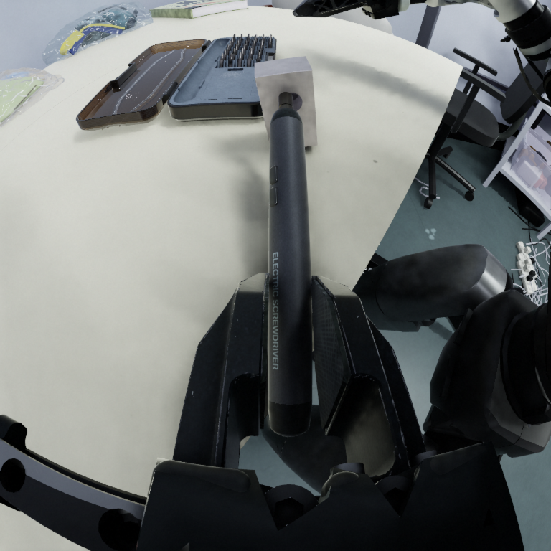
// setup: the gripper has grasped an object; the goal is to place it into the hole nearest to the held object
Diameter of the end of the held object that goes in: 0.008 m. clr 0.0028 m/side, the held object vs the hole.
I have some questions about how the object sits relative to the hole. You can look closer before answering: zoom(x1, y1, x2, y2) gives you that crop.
zoom(230, 70, 330, 170)
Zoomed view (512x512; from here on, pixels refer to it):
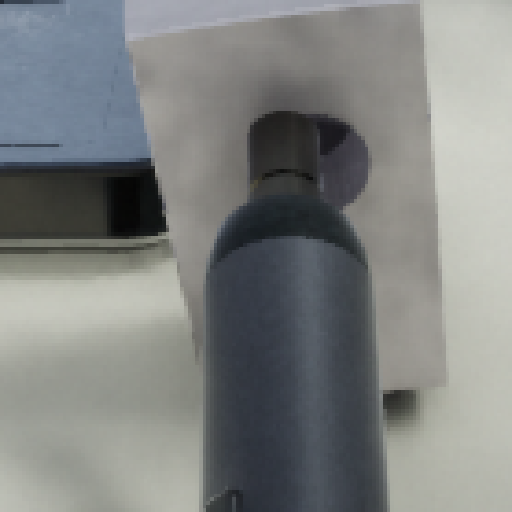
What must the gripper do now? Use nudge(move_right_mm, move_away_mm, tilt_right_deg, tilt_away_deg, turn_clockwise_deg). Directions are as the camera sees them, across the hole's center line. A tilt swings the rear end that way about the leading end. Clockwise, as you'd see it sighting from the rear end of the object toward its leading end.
nudge(1.9, 5.7, 6, -13, 0)
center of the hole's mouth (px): [308, 167]
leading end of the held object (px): [283, 134]
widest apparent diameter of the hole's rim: 124 px
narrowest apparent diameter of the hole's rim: 104 px
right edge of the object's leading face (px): [320, 130]
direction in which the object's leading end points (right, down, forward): [0.00, -0.98, 0.21]
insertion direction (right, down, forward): [-0.06, -0.90, 0.44]
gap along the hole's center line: 1.8 mm
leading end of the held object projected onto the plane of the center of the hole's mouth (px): [282, 127]
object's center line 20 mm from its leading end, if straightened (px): [301, 223]
